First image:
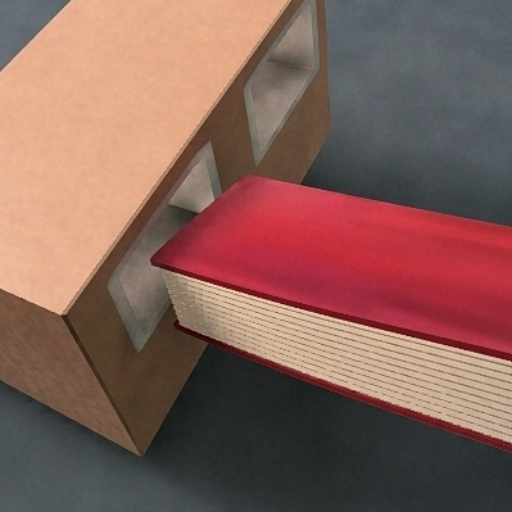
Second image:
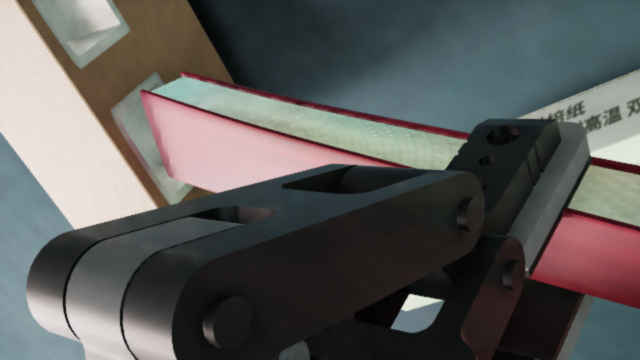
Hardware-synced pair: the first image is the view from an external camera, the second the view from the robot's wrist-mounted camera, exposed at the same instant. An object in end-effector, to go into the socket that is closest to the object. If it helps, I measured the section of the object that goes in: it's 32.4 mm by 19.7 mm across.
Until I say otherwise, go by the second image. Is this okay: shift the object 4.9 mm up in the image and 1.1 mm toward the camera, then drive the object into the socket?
Not yet. That move goes the wrong way. Swing the object's rear end 12° up in the image and 9° away from the camera, pivoting on its leading end. Twist it 11° counterclockwise, as seen from its rear end. Move the object 4.9 mm down in the image and 1.1 mm toward the camera. Then push it straight in.
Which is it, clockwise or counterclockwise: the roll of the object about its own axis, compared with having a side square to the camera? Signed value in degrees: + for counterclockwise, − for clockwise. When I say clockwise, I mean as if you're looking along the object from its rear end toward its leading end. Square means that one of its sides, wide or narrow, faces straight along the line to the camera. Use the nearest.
35
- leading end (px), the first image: (211, 248)
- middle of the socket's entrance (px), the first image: (173, 244)
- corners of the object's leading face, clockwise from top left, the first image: (148, 257), (246, 171), (264, 242), (174, 330)
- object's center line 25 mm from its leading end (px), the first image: (315, 277)
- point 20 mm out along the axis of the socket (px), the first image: (261, 272)
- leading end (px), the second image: (175, 124)
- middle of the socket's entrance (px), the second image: (164, 140)
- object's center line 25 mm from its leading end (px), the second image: (217, 133)
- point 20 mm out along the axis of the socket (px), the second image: (201, 135)
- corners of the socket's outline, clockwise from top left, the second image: (116, 117), (157, 82), (206, 161), (171, 198)
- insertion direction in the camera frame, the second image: [-0.76, 0.06, 0.64]
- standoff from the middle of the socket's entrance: 6.4 mm
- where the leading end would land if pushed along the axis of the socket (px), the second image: (164, 126)
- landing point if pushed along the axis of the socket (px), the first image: (185, 240)
